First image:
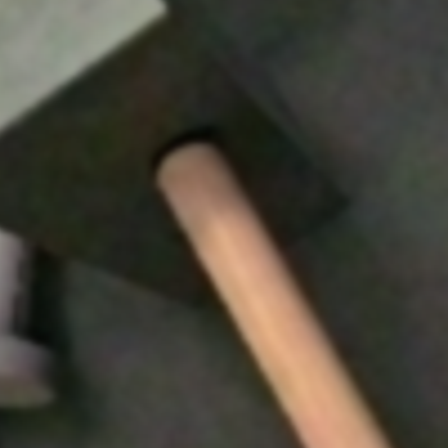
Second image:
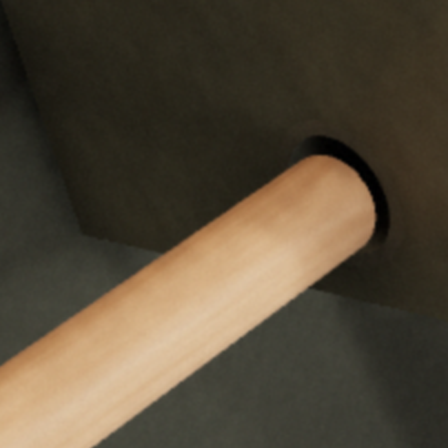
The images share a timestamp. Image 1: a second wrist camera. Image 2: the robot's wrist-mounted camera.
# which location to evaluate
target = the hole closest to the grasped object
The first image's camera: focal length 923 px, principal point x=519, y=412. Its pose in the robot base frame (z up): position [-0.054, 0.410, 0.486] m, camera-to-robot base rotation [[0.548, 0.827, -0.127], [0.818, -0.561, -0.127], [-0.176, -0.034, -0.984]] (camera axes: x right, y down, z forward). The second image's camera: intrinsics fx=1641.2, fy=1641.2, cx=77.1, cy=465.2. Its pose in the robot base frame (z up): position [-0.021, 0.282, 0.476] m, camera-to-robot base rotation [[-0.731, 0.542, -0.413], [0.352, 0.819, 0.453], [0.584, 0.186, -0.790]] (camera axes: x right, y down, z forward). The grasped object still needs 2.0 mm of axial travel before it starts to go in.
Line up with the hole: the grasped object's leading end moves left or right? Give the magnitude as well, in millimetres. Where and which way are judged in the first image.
1.5 mm right
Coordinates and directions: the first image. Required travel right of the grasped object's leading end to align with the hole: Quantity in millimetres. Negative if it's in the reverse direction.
1.5
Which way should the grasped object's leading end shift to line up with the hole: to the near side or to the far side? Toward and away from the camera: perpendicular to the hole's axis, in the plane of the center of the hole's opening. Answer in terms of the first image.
far side
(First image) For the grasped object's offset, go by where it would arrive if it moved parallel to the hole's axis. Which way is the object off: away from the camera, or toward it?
toward
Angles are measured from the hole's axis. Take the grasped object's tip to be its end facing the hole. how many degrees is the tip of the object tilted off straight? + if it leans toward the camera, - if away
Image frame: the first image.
-3°
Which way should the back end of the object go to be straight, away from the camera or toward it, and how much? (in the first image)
Away from the camera, 3 degrees.
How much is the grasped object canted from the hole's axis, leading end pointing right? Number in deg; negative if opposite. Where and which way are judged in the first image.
2
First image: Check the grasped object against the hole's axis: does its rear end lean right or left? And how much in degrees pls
2° left
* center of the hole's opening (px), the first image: x=192, y=155
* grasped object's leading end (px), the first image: x=187, y=162
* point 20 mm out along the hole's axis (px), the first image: x=243, y=236
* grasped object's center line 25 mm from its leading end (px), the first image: x=246, y=265
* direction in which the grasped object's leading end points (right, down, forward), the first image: [-0.51, -0.84, 0.18]
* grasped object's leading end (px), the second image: x=339, y=198
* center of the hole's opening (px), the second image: x=338, y=195
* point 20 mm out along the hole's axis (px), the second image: x=233, y=270
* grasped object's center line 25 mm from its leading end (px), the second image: x=210, y=290
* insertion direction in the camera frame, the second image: [0.73, -0.54, 0.41]
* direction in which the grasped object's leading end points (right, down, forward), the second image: [0.71, -0.53, 0.47]
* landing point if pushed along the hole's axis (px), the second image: x=349, y=191
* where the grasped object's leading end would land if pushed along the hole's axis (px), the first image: x=182, y=154
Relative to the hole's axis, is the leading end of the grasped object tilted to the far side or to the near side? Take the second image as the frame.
far side
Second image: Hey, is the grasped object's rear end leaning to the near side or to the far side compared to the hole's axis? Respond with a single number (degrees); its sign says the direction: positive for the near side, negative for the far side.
3
